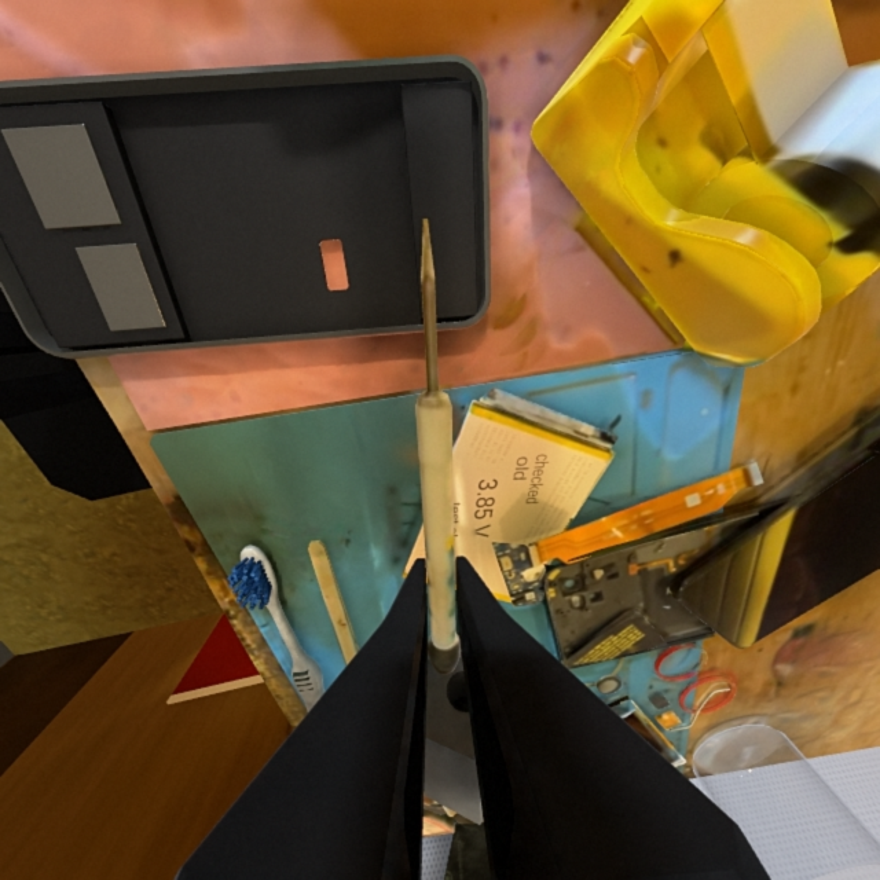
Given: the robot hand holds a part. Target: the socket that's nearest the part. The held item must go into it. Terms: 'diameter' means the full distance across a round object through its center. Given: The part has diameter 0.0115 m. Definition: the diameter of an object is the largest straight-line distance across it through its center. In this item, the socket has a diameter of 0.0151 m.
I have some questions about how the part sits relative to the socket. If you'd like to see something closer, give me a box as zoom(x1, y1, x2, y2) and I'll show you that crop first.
zoom(290, 560, 560, 830)
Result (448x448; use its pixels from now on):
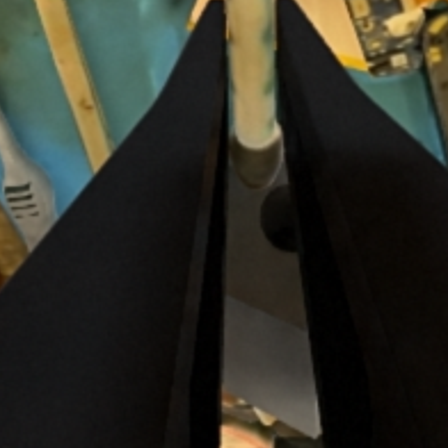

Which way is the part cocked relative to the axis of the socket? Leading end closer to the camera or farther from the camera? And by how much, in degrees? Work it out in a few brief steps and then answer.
If it were straight, the part would be seen about 34° from end-on
It's seen about 30° from end-on
Its rear end leans 34 - 30 = 4° closer to the camera, so its leading end points farther from the camera
=> Farther, 4°

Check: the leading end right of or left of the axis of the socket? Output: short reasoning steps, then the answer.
Leading end at (256,167), socket at (290,216)
Gap along the axis ≈ 28.0 mm
Pushed straight in, it lands at (261,247)
Its miss has a component of 30.3 px left
Scale that way ≈ 4.14 px/mm
Offset = 30.3 / 4.14 = 7.3 mm
=> Left

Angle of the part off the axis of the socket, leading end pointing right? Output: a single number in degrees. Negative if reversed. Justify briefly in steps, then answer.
Leading end at (256,167)
30 mm back along its center line: (252,73)
If it were straight, that would be at (251,64)
The difference has a component of 1.2 px right
At about 5.16 px/mm, that's 1.2 / 5.16 = 0.2 mm
Its rear end leans asin(0.2 / 30) = 0° that way
=> 0

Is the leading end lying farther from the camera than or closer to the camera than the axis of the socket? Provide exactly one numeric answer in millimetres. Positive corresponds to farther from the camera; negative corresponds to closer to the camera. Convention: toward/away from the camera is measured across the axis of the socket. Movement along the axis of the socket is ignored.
-6.5

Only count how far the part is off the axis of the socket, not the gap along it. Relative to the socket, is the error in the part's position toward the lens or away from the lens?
Toward the lens
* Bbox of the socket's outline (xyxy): [259, 184, 321, 252]
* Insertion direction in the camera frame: [0.04, 0.93, 0.36]
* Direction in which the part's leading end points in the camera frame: [0.03, 0.90, 0.43]
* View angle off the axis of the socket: 30°
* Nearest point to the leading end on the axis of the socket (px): (288,137)
